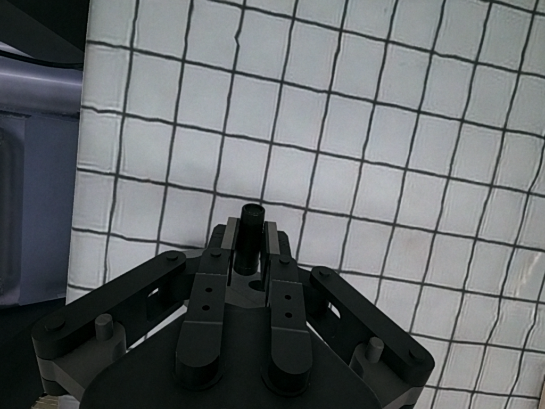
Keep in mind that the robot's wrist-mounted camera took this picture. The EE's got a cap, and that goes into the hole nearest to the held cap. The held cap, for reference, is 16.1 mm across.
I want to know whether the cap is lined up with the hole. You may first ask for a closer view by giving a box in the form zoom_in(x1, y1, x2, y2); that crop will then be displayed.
zoom_in(200, 180, 330, 310)
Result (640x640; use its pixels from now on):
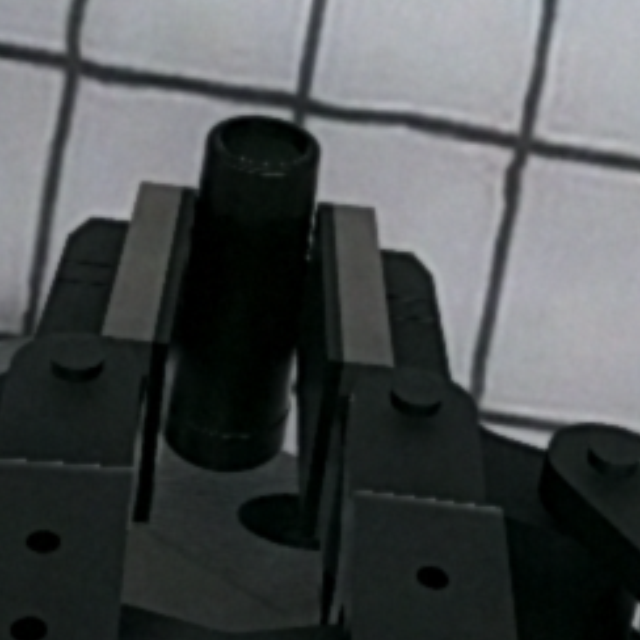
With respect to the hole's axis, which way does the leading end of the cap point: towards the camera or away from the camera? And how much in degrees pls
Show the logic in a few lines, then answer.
If it were straight, the cap would be seen about 71° from end-on
It's seen about 50° from end-on
Its rear end leans 71 - 50 = 21° towards the camera, so its leading end points away from the camera
So: away, 21°
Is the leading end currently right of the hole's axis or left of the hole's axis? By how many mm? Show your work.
Leading end at (223, 432), hole at (307, 521)
Gap along the axis ≈ 7.4 mm
Pushed straight in, it lands at (216, 487)
Its miss has a component of 94.9 px left
Scale that way ≈ 7.82 px/mm
Offset = 94.9 / 7.82 = 12.1 mm
So: left, 12.1 mm
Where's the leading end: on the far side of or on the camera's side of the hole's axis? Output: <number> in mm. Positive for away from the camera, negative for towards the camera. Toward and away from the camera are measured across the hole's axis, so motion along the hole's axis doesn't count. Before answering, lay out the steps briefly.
Leading end at (223, 432), hole at (307, 521)
Gap along the axis ≈ 7.4 mm
Pushed straight in, it lands at (216, 487)
Its miss has a component of 22.3 px away from the camera
Scale that way ≈ 2.96 px/mm
Offset = 22.3 / 2.96 = 7.5 mm
So: 7.5
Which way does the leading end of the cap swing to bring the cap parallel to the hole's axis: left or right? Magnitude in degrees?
right, 1°
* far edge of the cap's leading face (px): (230, 394)
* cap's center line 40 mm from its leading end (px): (260, 167)
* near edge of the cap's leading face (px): (215, 474)
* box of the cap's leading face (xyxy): [161, 393, 285, 475]
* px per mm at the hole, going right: 8.0
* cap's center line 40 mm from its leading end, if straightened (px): (263, 129)
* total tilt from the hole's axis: 21°
